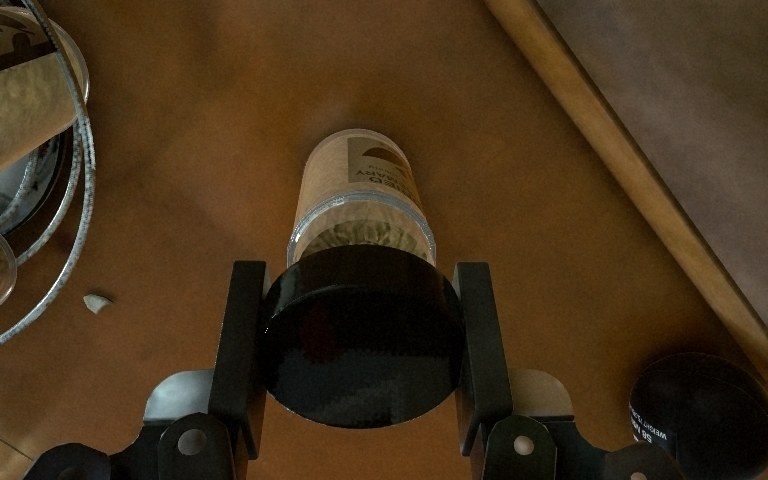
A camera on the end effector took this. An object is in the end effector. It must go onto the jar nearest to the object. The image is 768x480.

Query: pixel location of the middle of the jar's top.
(363, 282)

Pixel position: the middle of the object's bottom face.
(361, 322)

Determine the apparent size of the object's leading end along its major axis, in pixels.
199 px

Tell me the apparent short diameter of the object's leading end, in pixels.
144 px

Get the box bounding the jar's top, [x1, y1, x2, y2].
[291, 216, 435, 343]

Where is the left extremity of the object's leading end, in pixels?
(262, 326)

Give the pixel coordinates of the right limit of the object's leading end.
(460, 318)

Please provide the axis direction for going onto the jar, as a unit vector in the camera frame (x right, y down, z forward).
[-0.06, -0.41, 0.91]

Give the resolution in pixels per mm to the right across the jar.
3.7

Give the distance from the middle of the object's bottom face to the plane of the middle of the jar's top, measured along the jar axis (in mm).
32.3 mm

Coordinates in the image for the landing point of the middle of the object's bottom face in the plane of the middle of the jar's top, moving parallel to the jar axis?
(358, 259)

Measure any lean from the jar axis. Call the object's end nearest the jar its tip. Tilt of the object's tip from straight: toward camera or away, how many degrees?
Toward, 13°

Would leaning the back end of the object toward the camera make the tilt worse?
No

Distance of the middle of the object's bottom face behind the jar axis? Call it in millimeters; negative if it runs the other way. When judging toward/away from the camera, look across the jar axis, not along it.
-7.2

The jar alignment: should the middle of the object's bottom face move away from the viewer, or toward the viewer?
Away
